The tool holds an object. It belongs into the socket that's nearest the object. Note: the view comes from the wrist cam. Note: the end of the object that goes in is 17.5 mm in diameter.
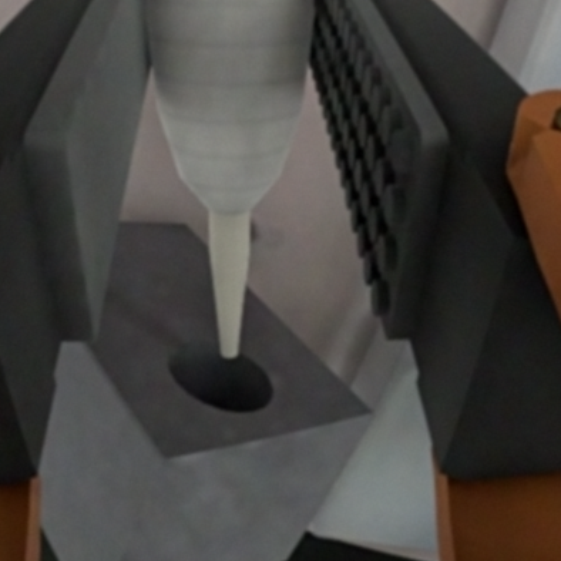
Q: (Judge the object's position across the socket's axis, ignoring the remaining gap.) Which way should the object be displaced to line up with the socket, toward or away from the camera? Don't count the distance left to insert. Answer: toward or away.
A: toward

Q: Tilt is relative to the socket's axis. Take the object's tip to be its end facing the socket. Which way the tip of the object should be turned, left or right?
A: It should be turned to the left.

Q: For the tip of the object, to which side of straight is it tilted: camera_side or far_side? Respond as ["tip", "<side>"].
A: ["tip", "far_side"]

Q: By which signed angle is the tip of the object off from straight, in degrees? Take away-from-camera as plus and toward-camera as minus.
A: +5°

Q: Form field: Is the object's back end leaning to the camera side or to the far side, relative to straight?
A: The back end leans 5° to the camera side.
